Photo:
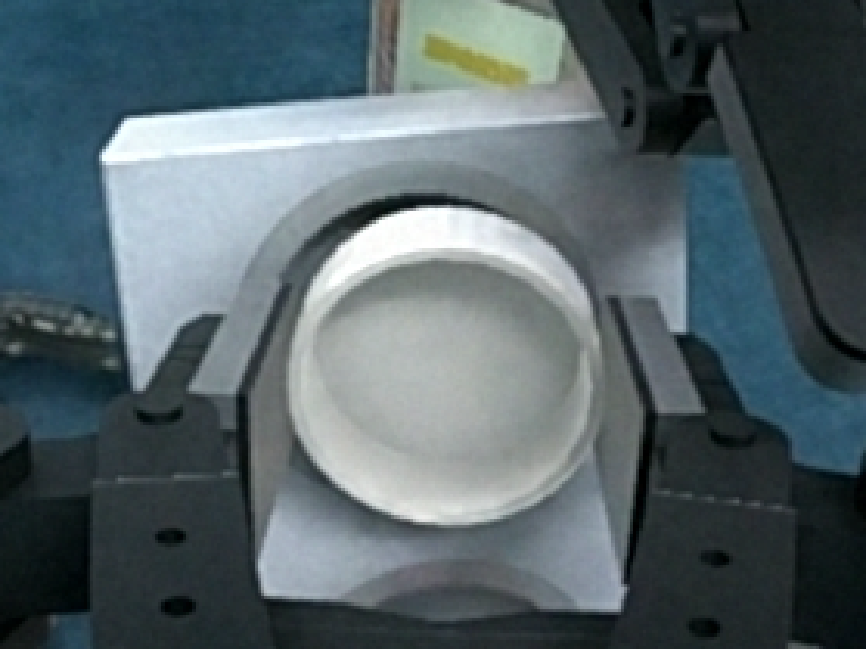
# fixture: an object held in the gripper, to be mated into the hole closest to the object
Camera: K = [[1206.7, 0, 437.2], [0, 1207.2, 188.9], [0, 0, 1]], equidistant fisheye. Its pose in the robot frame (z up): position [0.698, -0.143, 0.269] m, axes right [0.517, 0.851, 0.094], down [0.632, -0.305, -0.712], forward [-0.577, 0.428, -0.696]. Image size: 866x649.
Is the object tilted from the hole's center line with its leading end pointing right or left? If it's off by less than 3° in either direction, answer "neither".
right
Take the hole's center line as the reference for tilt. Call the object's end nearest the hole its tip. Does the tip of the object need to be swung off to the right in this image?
No.
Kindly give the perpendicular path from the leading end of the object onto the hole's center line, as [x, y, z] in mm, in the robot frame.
[-0.2, -3.5, -2.2]
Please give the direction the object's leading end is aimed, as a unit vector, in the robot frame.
[-0.73, 0.53, -0.43]
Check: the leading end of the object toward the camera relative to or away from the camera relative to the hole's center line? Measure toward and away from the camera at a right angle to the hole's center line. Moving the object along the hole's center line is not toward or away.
toward
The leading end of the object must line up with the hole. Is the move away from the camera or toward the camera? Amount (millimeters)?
away, 1.4 mm
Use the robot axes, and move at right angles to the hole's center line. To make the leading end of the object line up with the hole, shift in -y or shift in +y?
-y
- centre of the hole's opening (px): (419, 343)
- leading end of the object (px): (448, 341)
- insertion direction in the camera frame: [-0.13, -0.24, 0.96]
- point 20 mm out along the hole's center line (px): (436, 399)
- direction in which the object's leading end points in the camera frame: [0.03, -0.32, 0.95]
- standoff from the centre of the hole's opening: 5.9 mm
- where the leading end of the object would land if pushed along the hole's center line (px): (442, 326)
